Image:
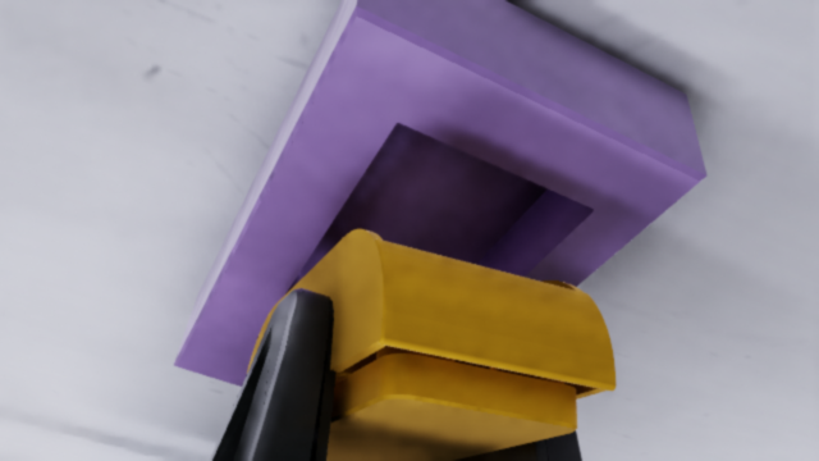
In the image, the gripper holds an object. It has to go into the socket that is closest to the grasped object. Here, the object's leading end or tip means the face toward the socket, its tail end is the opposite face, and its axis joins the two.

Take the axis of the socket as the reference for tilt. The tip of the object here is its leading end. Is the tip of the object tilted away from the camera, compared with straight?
No
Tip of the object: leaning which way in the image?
Left
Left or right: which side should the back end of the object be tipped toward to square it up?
Left
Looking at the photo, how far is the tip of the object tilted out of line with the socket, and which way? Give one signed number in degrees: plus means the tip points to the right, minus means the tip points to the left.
-3°
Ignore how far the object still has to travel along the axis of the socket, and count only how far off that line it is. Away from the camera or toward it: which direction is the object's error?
Toward the camera.
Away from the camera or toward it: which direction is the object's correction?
Away from the camera.
